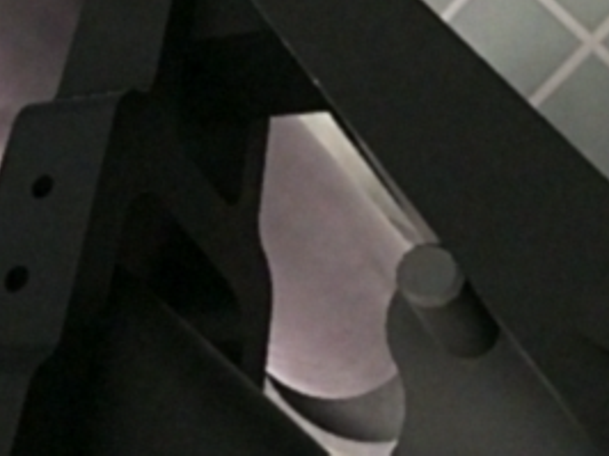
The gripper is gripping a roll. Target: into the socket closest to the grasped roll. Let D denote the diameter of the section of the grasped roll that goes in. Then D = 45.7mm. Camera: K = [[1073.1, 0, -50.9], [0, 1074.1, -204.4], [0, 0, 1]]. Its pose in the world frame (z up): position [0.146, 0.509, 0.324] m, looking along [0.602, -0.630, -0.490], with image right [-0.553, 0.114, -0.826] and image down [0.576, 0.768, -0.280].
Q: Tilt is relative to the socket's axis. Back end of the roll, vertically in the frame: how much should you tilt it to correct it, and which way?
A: 7°, down
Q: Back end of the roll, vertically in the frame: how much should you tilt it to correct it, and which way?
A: 7°, down
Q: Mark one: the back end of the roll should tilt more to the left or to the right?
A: right
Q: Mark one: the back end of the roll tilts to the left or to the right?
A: left
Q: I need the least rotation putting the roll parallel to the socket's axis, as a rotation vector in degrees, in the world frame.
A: [-7, -14, -6]
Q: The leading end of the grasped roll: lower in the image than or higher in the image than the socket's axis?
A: Higher
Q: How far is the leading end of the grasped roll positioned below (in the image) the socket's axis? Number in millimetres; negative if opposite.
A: -3.8
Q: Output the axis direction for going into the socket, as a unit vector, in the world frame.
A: [0.60, 0.00, -0.80]
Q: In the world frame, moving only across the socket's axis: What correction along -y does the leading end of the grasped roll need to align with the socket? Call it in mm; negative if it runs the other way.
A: -4.3
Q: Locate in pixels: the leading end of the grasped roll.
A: [328, 295]
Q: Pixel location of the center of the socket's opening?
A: [354, 324]
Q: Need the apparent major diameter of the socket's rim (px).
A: 237 px
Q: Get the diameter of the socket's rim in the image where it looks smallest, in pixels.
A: 202 px
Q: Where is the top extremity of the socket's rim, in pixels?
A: [332, 219]
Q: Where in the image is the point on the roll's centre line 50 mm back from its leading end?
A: [246, 219]
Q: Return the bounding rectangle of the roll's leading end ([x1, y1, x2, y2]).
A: [239, 201, 426, 399]
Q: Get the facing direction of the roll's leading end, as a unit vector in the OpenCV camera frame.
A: [0.56, 0.60, 0.58]
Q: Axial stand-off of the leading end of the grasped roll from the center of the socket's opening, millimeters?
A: Hard to tell when looking along the axis: probably 0 to 31 mm. A side view would help.
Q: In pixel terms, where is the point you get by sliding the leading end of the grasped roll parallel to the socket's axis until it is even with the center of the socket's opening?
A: [332, 309]
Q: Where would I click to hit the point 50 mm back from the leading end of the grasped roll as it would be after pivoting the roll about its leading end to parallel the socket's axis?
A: [314, 242]
